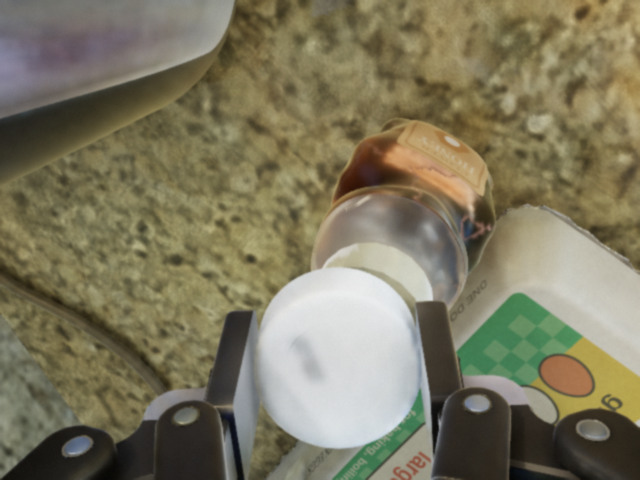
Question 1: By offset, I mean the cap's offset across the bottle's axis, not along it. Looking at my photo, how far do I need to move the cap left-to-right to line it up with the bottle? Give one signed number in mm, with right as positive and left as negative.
+3.7 mm
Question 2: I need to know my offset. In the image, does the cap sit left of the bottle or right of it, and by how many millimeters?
Left of it, 3.7 mm
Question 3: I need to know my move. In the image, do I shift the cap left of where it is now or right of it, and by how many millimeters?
Right of it, 3.7 mm
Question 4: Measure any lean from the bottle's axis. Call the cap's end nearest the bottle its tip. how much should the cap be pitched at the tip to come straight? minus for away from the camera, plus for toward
+17°
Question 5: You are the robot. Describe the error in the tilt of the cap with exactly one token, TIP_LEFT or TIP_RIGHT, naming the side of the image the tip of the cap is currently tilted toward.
TIP_LEFT
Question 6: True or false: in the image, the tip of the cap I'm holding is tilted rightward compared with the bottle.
False
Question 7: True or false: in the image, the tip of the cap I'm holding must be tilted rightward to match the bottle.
True
